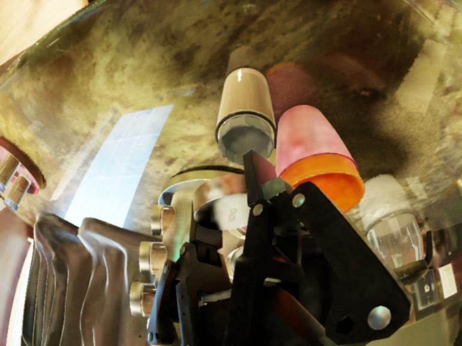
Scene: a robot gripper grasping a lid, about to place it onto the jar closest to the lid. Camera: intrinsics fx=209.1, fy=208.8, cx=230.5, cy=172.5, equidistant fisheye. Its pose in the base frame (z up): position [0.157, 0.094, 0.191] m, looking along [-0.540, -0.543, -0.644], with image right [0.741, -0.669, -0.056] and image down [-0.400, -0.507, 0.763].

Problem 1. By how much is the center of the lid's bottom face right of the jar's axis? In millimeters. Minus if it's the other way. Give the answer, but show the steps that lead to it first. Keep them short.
Leading end at (228, 196), jar at (245, 146)
Gap along the axis ≈ 32.0 mm
Pushed straight on, it lands at (231, 158)
Its miss has a component of 13.7 px left
Scale that way ≈ 1.48 px/mm
Offset = 13.7 / 1.48 = 9.3 mm
Final answer: -9.3
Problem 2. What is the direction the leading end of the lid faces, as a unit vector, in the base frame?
[-0.14, 0.16, -0.98]
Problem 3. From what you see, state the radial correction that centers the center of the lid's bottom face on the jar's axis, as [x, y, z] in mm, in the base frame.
[14.6, 2.2, 0.0]
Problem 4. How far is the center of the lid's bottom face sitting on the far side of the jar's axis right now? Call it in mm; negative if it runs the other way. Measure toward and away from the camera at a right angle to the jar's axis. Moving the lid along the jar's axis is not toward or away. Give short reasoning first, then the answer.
Leading end at (228, 196), jar at (245, 146)
Gap along the axis ≈ 32.0 mm
Pushed straight on, it lands at (231, 158)
Its miss has a component of 12.1 px farther from the camera
Scale that way ≈ 1.05 px/mm
Offset = 12.1 / 1.05 = 11.5 mm
Final answer: +11.5
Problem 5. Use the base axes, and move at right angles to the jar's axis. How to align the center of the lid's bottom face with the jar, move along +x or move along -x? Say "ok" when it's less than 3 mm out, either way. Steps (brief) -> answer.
Move right ≈ 9.2 mm, along [0.74, -0.67, 0.00]
Move farther from the camera ≈ -11.5 mm, along [-0.67, -0.74, 0.00]
x: 9.2 × 0.74 + -11.5 × -0.67 = 14.5 mm
Final answer: +x
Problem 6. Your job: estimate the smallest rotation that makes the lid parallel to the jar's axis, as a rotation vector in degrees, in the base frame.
[-9, -8, 0]
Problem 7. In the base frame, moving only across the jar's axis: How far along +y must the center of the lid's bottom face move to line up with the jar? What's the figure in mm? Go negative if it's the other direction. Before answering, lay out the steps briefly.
Move right ≈ 9.2 mm, along [0.74, -0.67, 0.00]
Move farther from the camera ≈ -11.5 mm, along [-0.67, -0.74, 0.00]
y: 9.2 × -0.67 + -11.5 × -0.74 = 2.3 mm
Final answer: +2.3
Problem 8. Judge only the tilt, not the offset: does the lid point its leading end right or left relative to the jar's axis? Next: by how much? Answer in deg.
12 degrees left
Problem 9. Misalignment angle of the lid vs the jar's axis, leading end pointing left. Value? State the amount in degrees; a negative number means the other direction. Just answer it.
+12
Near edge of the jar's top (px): (247, 124)
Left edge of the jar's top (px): (217, 145)
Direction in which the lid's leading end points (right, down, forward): [-0.16, -0.77, 0.62]
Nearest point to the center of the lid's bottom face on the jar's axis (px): (245, 186)
